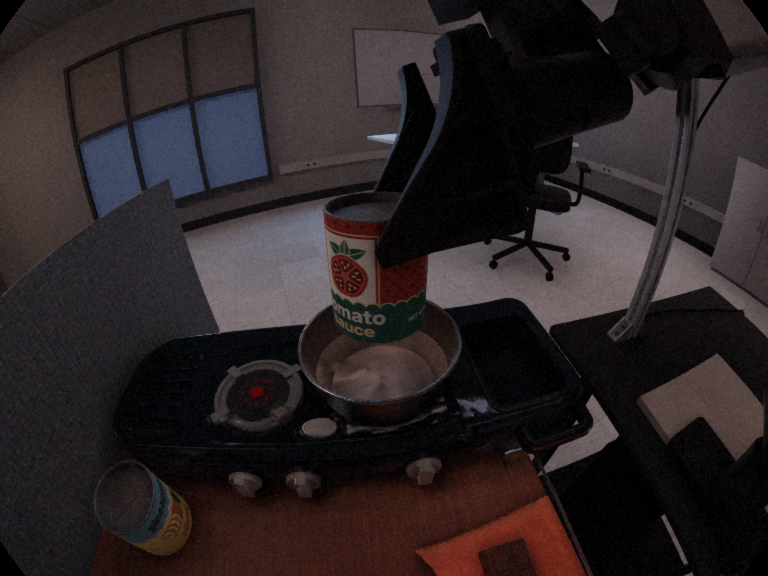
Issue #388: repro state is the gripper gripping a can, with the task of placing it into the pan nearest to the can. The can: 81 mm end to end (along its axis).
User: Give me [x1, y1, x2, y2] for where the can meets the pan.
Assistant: [220, 200, 530, 510]
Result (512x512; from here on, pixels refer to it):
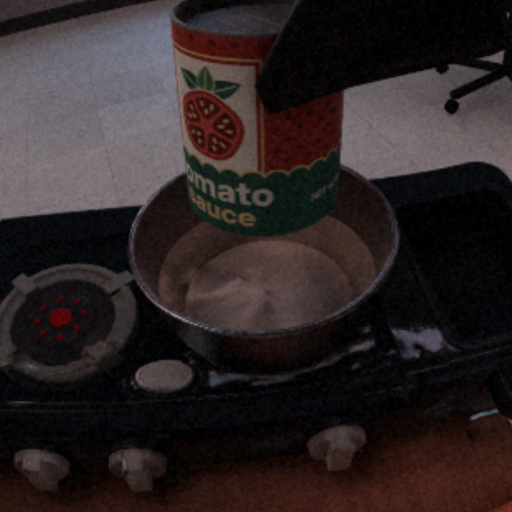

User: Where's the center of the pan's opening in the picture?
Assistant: (261, 226)

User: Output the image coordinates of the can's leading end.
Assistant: (263, 189)

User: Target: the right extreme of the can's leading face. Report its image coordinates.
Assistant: (336, 186)

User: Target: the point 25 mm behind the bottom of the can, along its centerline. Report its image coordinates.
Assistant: (262, 139)

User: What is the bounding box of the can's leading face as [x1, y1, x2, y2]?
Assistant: [189, 151, 337, 238]

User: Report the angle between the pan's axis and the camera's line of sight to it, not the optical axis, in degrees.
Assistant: 49

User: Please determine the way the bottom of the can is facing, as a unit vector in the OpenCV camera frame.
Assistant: [0.01, 0.86, 0.51]

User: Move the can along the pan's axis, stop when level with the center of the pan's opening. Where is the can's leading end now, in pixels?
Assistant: (264, 211)

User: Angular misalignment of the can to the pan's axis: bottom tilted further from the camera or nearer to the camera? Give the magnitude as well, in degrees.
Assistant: 2° nearer

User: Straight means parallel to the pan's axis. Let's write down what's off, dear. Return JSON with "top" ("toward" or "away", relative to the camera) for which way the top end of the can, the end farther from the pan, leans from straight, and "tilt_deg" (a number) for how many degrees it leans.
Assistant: {"top": "away", "tilt_deg": 2}

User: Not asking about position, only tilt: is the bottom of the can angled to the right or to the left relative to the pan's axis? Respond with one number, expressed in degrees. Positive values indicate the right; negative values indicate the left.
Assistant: -3

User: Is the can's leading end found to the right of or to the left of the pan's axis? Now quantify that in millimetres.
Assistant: 2.1 mm right

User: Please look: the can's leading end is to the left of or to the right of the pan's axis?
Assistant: right

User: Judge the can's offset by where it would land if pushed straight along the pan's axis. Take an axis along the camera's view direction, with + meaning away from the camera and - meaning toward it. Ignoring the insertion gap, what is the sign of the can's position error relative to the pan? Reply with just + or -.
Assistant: +

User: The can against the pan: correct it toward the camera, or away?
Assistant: toward the camera

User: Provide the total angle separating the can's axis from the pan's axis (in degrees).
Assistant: 3
